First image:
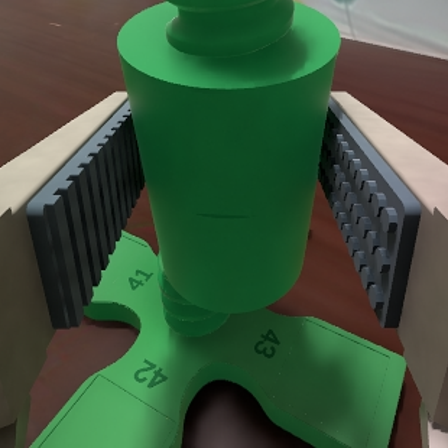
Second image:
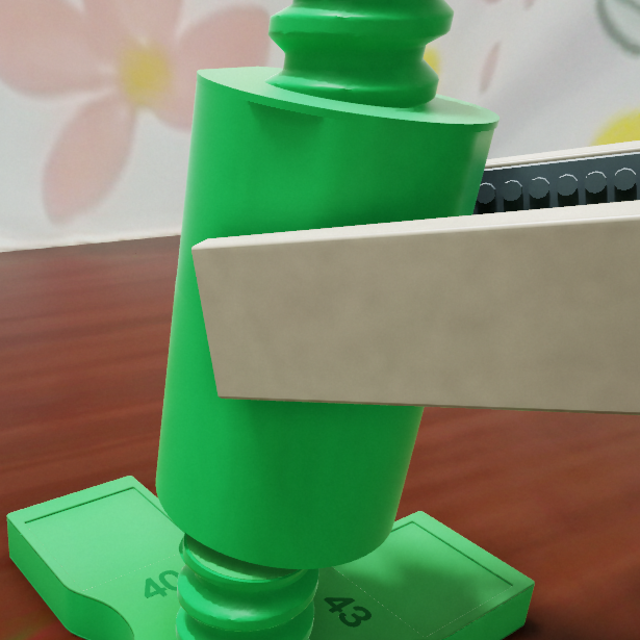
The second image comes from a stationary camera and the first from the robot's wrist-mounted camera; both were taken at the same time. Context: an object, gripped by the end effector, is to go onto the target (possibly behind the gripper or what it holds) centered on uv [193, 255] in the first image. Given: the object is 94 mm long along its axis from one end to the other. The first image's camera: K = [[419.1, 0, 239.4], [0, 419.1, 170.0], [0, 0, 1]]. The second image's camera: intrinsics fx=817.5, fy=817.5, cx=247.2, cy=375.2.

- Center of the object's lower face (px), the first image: (233, 248)
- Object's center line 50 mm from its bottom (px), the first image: (230, 106)
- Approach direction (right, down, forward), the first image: [-0.01, 0.80, 0.60]
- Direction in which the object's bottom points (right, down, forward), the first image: [0.00, 0.74, 0.67]
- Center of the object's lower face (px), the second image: (275, 489)
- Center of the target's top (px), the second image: (248, 539)
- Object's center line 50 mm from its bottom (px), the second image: (325, 210)
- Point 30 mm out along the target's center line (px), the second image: (261, 372)
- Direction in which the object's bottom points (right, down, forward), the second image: [-0.13, 0.89, 0.44]
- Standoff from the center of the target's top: 2.9 mm
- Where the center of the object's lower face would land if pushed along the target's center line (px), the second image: (274, 504)
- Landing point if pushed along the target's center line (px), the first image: (233, 255)

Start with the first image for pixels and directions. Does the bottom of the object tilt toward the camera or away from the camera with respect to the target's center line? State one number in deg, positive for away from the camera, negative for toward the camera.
5

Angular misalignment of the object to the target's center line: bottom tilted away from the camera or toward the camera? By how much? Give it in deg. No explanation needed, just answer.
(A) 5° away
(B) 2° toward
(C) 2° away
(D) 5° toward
A

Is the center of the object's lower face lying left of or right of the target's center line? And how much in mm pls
Right, 12.0 mm

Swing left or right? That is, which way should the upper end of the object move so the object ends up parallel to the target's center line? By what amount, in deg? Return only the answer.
Right, 1°

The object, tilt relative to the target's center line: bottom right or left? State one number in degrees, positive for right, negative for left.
1

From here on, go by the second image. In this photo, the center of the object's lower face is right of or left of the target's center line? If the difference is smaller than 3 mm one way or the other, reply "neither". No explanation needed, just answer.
Right

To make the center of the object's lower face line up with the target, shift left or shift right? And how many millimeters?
Left, 3.9 mm
